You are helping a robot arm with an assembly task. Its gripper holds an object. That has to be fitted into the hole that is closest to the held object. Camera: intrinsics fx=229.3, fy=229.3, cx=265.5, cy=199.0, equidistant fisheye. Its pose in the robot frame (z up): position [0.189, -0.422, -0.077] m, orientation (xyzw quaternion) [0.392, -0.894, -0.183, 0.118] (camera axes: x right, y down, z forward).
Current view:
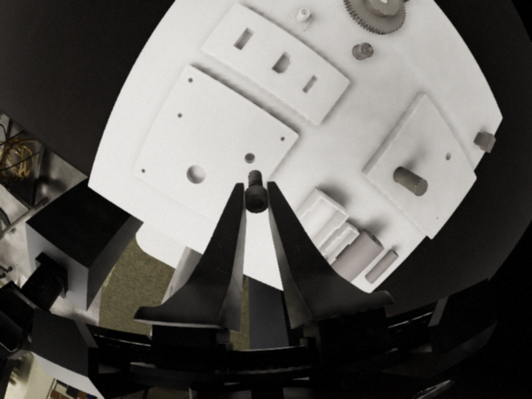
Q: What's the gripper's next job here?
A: Swing the object's tail end 12° toward the top of the picture, pivoting on its leading end. Shift the object 3.0 mm left and 3.9 mm toward the bottom of the picture. Then slide it straight in.
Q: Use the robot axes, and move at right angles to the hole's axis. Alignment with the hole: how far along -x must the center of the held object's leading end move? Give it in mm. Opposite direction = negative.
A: 0.9
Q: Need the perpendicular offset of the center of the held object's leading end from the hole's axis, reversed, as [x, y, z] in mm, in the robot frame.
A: [-0.9, 4.9, 0.0]
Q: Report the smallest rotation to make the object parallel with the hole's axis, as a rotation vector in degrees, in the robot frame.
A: [8, 9, 0]
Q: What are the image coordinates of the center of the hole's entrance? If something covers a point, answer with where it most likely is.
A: x=249, y=158
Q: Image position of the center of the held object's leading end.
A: x=254, y=175
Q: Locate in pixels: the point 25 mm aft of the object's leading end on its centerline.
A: x=256, y=200
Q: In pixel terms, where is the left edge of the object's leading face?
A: x=248, y=175
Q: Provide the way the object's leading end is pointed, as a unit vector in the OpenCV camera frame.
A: [-0.07, -0.60, 0.80]
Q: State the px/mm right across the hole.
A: 1.2
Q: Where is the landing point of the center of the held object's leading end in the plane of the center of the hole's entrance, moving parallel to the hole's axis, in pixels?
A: x=253, y=153
